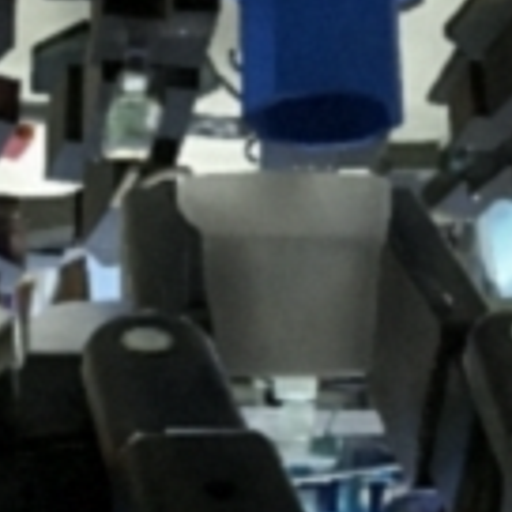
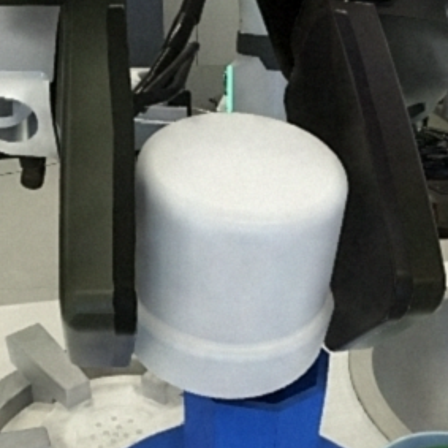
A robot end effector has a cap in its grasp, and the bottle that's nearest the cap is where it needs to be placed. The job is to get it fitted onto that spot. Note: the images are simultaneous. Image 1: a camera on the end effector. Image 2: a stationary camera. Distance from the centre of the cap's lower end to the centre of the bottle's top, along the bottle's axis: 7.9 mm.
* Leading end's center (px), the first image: (283, 181)
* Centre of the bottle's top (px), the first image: (323, 120)
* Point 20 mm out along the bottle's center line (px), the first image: (326, 280)
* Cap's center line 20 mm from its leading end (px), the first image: (281, 349)
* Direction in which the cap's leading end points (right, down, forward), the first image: [0.03, -0.98, 0.20]
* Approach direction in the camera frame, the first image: [0.07, -0.90, 0.42]
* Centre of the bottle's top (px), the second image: (258, 361)
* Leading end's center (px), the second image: (223, 316)
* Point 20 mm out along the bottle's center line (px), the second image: (266, 224)
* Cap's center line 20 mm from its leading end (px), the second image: (241, 182)
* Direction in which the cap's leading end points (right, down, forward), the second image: [-0.03, 0.70, 0.72]
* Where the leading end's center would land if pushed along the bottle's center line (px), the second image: (222, 366)
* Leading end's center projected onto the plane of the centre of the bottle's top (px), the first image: (282, 119)

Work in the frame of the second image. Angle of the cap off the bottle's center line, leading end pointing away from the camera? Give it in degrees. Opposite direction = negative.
13

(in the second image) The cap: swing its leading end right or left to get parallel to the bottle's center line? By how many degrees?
Right, 5°

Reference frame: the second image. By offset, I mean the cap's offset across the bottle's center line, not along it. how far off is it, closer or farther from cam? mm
closer, 2 mm

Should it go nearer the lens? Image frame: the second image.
No
